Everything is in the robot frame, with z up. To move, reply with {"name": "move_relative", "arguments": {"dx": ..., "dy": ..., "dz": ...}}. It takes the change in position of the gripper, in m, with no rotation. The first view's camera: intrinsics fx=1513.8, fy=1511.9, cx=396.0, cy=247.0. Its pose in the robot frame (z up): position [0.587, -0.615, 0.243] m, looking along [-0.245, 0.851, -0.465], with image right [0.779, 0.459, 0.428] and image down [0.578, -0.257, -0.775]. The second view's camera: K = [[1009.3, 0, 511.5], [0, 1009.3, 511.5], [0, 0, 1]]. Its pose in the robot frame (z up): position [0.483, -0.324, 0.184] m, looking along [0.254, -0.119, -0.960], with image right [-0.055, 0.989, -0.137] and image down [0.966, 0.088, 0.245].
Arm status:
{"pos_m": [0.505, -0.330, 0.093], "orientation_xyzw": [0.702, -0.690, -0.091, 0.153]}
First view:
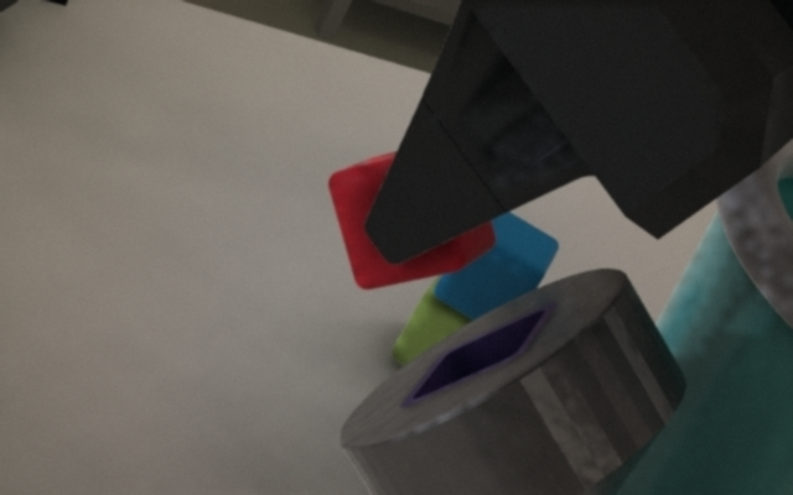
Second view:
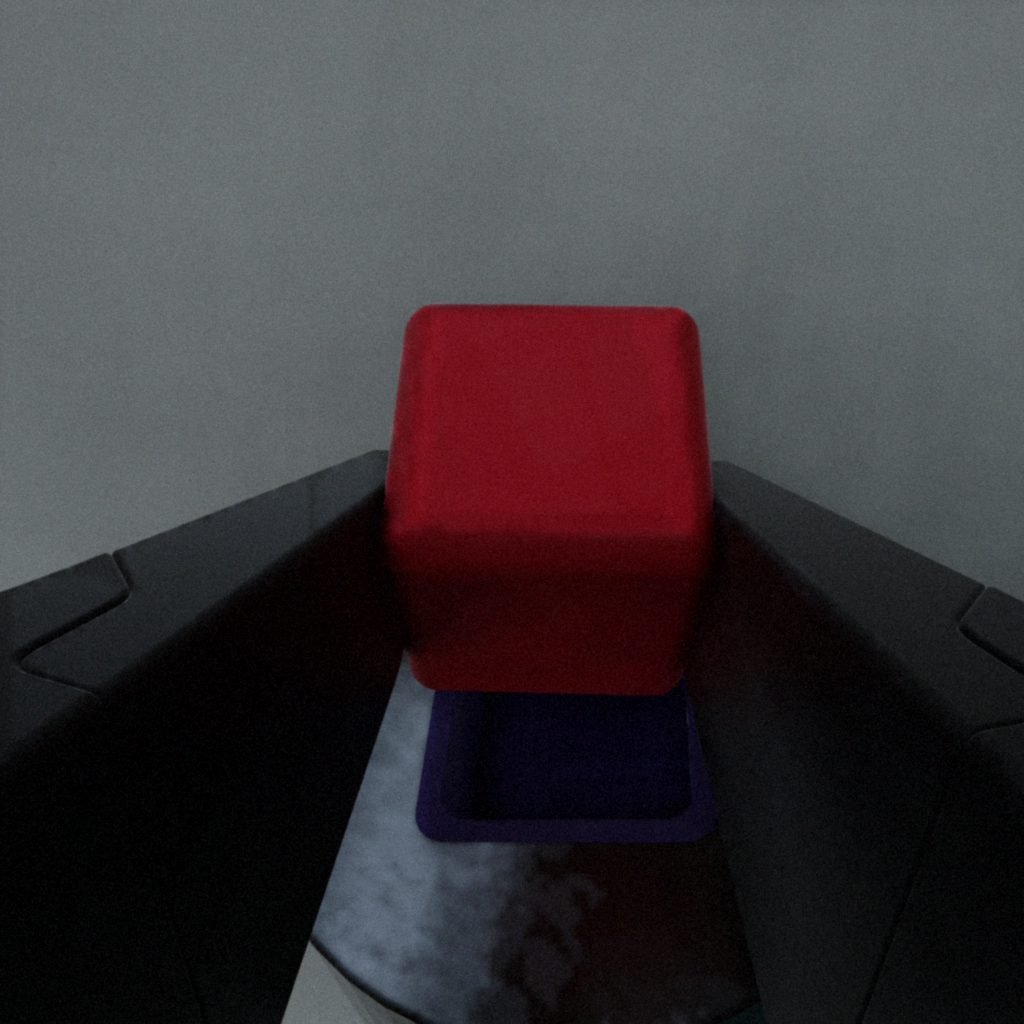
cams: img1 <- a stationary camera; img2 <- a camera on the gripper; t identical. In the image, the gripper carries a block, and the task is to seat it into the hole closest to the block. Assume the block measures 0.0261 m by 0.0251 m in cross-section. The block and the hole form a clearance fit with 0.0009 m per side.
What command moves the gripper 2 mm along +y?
{"name": "move_relative", "arguments": {"dx": 0.000, "dy": 0.002, "dz": 0.000}}

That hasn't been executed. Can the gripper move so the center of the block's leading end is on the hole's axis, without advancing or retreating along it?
{"name": "move_relative", "arguments": {"dx": 0.000, "dy": 0.000, "dz": 0.000}}
